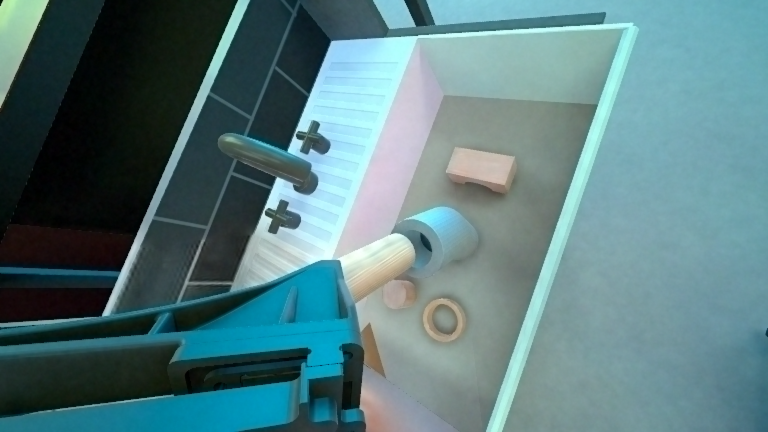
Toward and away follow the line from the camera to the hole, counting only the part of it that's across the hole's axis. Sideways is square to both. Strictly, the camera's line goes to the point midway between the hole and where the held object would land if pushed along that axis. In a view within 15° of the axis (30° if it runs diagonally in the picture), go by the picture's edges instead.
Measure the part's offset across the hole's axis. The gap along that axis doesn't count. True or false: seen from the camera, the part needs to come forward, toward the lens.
True
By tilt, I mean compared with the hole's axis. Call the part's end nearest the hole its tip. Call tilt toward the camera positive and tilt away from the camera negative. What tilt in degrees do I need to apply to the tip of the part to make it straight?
-3.9°
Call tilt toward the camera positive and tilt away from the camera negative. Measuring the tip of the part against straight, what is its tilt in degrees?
+3.9°
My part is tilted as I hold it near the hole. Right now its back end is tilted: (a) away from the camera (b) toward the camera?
a
